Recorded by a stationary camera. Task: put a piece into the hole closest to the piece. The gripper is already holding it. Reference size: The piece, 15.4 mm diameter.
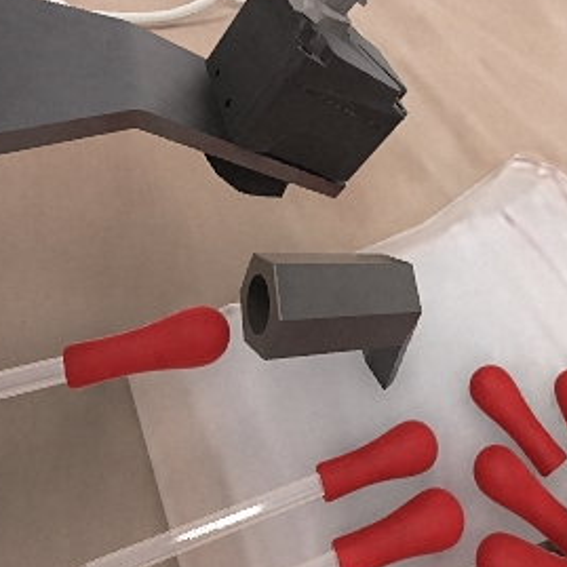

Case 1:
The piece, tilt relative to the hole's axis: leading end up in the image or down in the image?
up
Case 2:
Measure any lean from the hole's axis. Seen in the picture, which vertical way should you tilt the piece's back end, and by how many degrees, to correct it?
Up, 10°
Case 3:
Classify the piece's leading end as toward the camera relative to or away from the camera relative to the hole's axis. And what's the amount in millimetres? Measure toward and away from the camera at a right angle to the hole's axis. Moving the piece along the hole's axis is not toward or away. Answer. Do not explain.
away, 3.3 mm
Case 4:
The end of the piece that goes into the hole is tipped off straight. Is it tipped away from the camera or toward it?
toward
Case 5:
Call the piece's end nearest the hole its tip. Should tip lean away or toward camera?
away
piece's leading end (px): x=229, y=328
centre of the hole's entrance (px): x=257, y=304
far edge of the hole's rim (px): x=246, y=305
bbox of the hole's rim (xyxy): [246, 274, 269, 335]
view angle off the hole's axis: 68 deg
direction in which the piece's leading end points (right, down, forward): [0.91, -0.16, 0.38]
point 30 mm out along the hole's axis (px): x=136, y=310
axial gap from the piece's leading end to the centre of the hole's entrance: 6.5 mm
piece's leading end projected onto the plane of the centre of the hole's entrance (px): x=253, y=326
